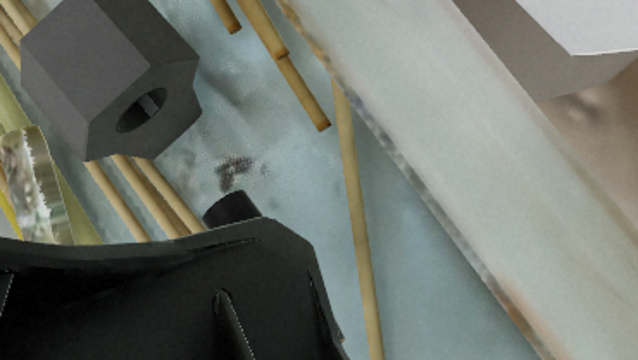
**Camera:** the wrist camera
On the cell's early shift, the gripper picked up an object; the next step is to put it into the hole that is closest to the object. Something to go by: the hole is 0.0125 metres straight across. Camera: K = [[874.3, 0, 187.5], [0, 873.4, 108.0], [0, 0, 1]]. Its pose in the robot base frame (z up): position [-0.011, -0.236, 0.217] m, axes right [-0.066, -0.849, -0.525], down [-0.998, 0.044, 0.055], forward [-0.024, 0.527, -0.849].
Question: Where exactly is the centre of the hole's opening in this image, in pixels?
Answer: (142, 110)
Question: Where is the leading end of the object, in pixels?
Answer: (223, 207)
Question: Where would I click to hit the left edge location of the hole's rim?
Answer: (119, 130)
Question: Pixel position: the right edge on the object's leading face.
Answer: (245, 191)
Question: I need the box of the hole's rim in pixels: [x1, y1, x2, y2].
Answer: [118, 89, 165, 131]
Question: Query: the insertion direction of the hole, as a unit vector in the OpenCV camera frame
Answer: [-0.62, -0.71, 0.34]
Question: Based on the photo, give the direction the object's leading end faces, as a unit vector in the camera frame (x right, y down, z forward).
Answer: [-0.54, -0.72, 0.44]
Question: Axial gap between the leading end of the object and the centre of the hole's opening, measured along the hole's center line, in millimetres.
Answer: 28.4 mm
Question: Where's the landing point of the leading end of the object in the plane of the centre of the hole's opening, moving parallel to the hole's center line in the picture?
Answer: (136, 104)
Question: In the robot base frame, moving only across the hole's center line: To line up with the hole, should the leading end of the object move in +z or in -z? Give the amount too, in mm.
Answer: -z, 4.1 mm
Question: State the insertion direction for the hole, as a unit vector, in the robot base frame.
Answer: [0.74, 0.68, 0.00]
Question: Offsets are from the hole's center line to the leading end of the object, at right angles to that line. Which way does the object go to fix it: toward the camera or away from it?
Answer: Away from the camera, 4.6 mm.
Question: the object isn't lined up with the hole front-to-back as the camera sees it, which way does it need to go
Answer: back, away from the camera
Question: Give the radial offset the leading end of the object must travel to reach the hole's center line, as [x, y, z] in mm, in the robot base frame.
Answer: [-1.4, 1.5, -4.1]
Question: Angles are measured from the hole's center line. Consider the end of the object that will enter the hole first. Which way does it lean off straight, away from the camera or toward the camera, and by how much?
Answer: Away from the camera, 6°
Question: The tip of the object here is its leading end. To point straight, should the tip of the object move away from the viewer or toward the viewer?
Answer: toward
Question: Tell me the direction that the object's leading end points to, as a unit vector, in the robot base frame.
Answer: [0.74, 0.66, -0.13]
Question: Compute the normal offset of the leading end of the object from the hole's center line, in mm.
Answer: 4.6 mm
